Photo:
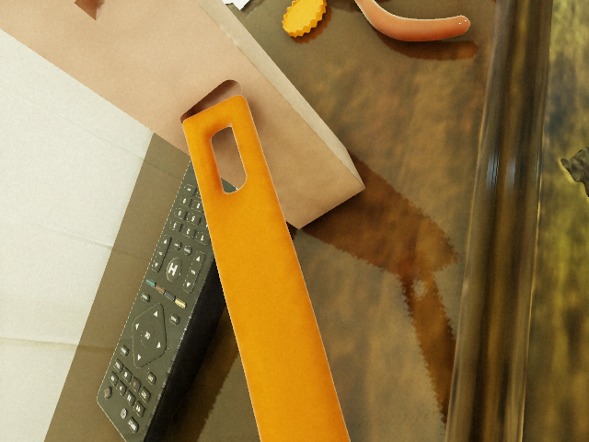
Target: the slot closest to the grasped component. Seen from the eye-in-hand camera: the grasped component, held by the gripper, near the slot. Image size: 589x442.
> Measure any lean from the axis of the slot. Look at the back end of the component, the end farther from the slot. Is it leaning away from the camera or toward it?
Away

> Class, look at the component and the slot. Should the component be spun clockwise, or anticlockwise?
anticlockwise

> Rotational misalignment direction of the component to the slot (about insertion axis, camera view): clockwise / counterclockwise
clockwise

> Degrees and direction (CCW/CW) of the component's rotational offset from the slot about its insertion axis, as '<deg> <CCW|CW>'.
12 CW

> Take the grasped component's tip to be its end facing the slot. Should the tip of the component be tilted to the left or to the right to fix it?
The tip should be tilted to the right.

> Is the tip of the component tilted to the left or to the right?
The tip is tilted to the left.

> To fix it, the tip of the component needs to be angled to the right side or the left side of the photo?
It needs to be angled to the right side.
